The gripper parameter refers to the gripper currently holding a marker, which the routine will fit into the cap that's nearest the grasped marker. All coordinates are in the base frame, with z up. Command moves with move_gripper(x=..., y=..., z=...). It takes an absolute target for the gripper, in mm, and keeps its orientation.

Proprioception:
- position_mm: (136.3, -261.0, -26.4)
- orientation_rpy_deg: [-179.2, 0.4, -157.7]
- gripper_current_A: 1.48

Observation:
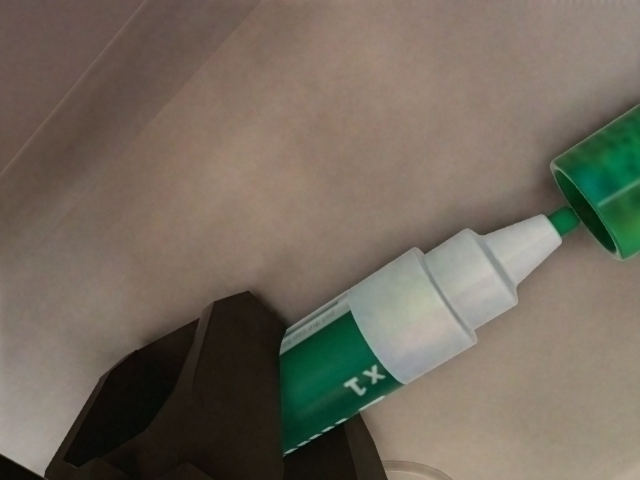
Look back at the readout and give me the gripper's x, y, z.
(136.3, -261.0, -26.4)
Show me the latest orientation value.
[-179.2, 0.4, -157.7]
